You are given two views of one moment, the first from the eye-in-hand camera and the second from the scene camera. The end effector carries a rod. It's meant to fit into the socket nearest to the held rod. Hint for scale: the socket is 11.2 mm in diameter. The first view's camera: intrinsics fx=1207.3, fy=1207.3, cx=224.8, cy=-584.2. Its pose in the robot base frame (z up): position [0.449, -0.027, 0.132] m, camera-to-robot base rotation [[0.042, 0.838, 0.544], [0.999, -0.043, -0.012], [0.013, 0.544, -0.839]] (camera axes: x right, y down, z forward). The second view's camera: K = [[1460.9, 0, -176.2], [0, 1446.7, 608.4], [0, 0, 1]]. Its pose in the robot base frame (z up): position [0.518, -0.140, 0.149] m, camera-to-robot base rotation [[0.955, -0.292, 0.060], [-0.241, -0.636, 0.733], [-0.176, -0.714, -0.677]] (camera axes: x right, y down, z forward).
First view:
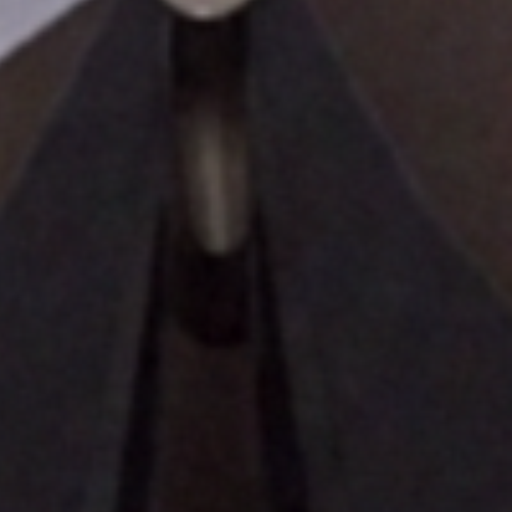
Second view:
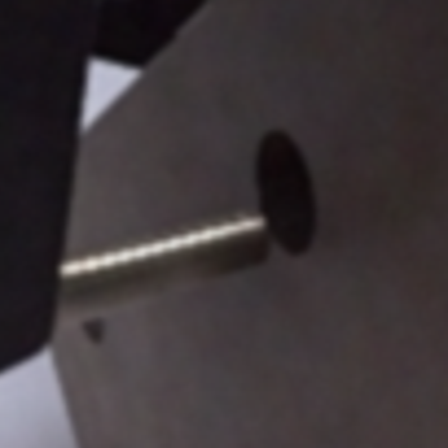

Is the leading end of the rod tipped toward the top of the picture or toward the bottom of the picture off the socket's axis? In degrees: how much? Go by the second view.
0°
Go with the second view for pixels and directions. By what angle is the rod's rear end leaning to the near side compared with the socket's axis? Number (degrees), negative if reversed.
-1
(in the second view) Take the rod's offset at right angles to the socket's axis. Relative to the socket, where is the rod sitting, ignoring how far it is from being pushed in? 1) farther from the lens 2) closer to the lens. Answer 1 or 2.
1
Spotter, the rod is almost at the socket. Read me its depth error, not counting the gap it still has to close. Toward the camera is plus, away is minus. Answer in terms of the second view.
-1.8 mm
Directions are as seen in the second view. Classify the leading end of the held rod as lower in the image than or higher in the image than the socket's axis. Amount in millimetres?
2.8 mm lower
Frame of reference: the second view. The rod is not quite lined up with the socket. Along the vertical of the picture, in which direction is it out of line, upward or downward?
Downward
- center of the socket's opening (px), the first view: (222, 275)
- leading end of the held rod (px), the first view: (219, 223)
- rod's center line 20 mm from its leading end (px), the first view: (214, 109)
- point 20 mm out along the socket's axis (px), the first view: (211, 167)
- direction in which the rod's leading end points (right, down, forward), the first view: [0.02, 0.84, 0.54]
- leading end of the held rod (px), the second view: (259, 234)
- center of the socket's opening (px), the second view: (284, 193)
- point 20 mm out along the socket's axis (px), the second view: (69, 256)
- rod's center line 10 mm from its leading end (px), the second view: (153, 265)
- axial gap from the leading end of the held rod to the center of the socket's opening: 2.3 mm
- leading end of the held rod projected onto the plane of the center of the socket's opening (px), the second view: (283, 227)
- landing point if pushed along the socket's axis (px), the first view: (221, 235)
